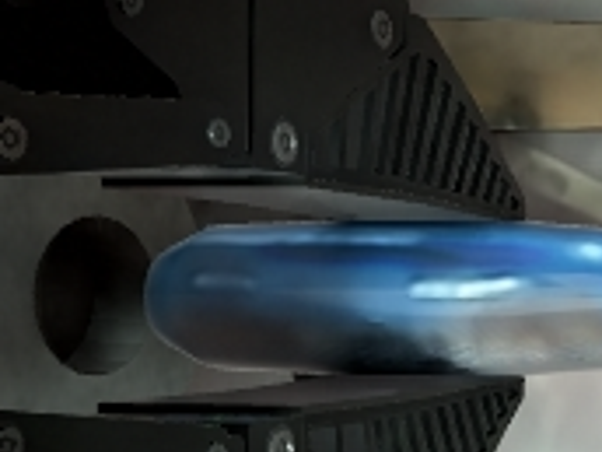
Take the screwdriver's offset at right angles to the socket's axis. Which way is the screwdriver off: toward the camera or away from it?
Away from the camera, 4 mm.
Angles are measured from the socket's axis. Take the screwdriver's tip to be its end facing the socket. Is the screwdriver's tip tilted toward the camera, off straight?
Yes.
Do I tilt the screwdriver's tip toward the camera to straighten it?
No.
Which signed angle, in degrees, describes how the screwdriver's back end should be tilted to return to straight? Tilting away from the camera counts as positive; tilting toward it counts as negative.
-2°
